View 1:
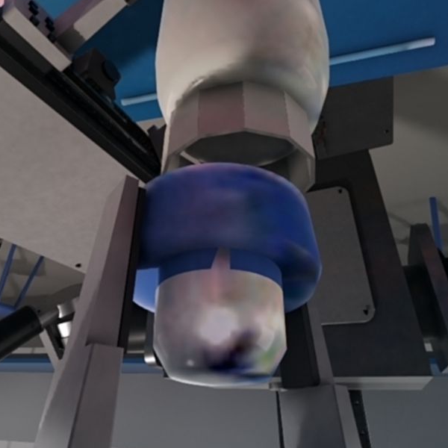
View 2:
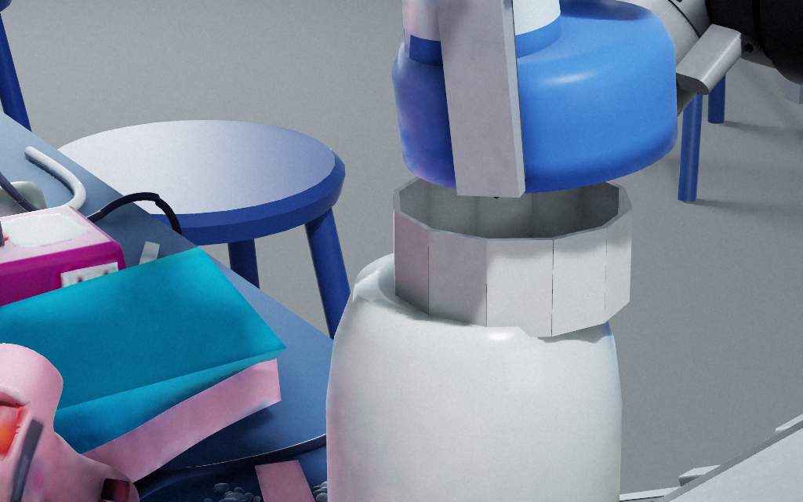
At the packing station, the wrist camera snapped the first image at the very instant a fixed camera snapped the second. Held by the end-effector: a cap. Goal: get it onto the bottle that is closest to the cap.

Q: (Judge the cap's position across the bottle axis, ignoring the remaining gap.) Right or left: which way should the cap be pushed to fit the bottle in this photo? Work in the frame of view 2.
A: It should be pushed to the left.
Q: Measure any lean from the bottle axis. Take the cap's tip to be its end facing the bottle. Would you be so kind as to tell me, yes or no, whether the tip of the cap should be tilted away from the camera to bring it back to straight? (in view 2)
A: No
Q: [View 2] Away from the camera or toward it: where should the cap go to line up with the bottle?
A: Away from it
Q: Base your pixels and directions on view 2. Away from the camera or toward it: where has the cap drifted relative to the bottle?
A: Toward it
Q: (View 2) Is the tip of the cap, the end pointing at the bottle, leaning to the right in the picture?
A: Yes
